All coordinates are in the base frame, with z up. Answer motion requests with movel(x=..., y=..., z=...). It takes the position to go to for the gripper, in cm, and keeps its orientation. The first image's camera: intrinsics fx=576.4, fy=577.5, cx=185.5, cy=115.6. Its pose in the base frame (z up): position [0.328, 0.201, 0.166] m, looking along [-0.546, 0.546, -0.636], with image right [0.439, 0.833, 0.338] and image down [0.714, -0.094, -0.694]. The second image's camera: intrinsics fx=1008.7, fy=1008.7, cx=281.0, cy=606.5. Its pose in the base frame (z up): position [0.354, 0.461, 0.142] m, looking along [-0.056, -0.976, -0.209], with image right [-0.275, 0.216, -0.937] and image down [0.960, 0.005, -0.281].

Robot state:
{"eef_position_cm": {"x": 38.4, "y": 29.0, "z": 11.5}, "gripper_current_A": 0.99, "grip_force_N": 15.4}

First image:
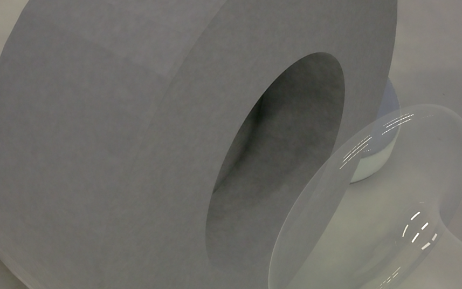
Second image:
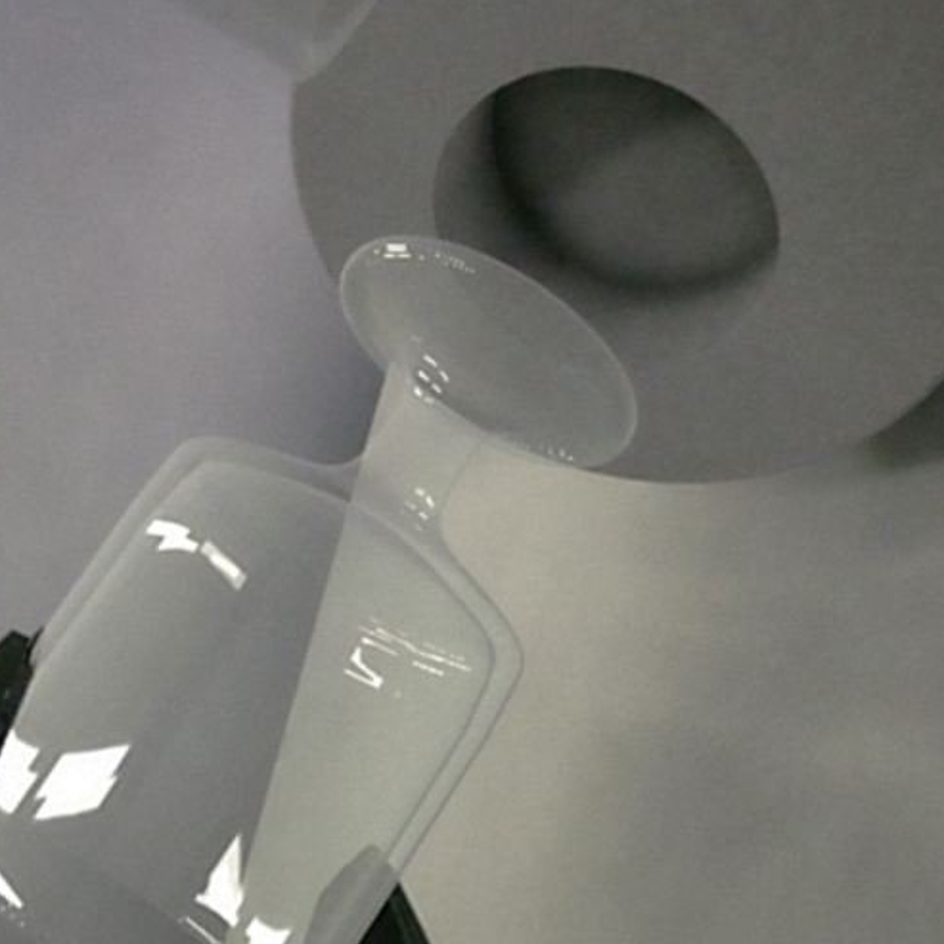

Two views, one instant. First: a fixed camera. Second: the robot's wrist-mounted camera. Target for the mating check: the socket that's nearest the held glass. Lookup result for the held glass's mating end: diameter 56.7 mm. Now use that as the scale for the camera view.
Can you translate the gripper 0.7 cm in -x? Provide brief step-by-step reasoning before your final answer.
Now at {"x": 38.4, "y": 29.0, "z": 11.5}
Move by {"x": -0.7, "y": 0.0, "z": 0.0}
x: 38.4 - 0.7 = 37.7
y: 29.0 + 0.0 = 29.0
z: 11.5 + 0.0 = 11.5
Answer: movel(x=37.7, y=29.0, z=11.5)

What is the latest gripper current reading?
0.99 A
